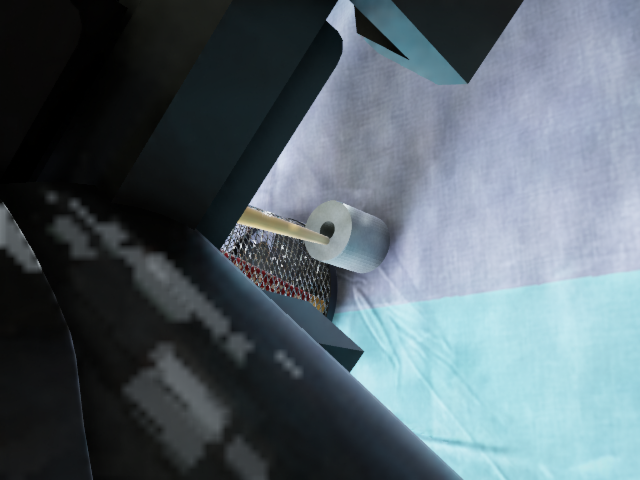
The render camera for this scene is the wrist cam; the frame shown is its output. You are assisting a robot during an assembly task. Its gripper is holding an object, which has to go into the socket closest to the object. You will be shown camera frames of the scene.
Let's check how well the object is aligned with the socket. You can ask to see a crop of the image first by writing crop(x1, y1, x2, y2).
crop(250, 190, 350, 290)
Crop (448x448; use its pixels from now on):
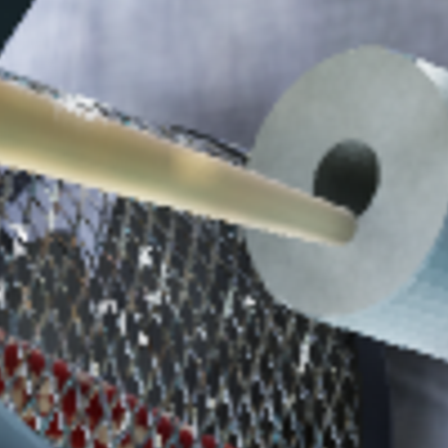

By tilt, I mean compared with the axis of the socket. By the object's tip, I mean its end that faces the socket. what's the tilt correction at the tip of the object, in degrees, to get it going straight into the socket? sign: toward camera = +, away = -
+16°

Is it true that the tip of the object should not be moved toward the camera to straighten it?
No

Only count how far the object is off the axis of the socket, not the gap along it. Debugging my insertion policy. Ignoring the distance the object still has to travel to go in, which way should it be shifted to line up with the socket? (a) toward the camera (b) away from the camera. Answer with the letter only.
b

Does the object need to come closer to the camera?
No.

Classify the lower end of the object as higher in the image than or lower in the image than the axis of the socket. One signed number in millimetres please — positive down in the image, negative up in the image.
+4.5

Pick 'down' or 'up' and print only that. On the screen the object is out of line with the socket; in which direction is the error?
down

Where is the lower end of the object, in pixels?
(343, 228)

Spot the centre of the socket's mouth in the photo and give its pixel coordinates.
(346, 181)

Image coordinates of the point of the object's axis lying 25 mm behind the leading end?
(229, 193)

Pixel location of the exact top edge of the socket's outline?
(360, 140)

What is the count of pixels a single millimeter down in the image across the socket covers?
9.8

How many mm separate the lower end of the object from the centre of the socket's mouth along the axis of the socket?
4.9 mm

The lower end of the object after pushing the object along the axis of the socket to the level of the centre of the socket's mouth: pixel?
(374, 239)
